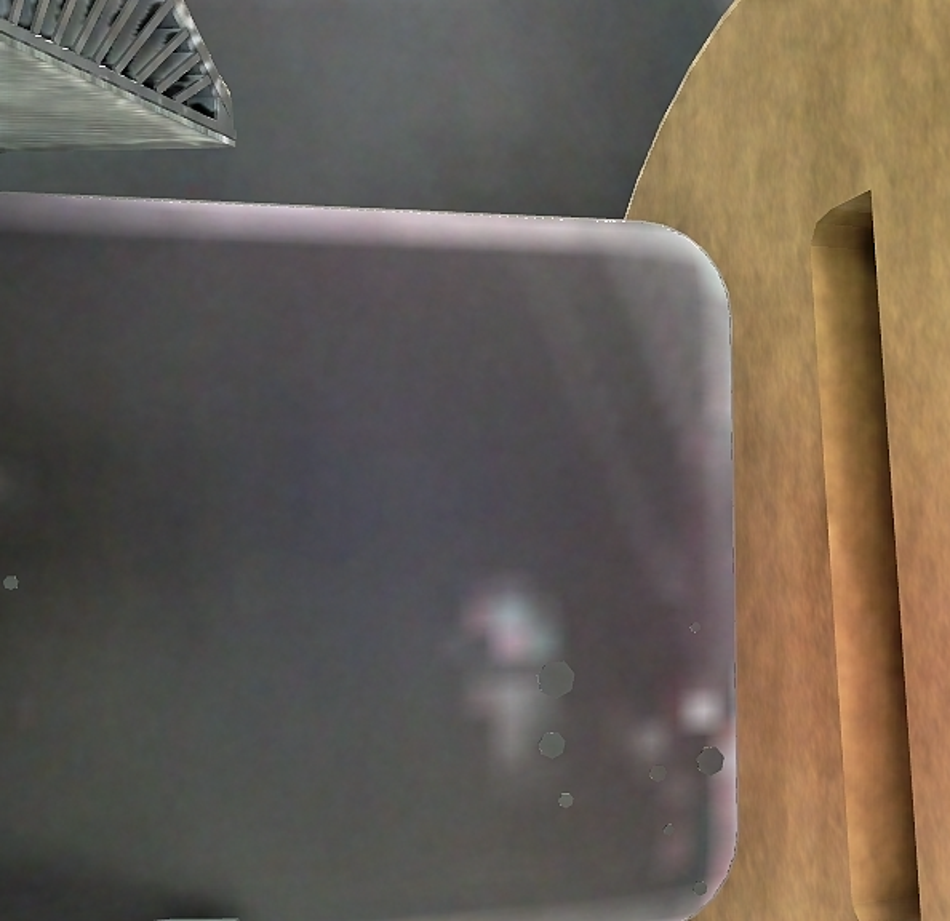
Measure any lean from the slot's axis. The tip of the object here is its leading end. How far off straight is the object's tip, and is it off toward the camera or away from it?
12°, toward the camera
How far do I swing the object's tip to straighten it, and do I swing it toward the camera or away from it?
12°, away from the camera
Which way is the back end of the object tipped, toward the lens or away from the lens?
Away from the lens
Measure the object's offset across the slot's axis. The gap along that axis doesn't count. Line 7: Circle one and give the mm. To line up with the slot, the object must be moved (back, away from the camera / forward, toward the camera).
Forward, toward the camera, 9 mm
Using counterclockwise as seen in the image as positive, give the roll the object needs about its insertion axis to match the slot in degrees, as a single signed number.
6
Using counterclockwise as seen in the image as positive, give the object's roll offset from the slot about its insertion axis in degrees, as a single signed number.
-6
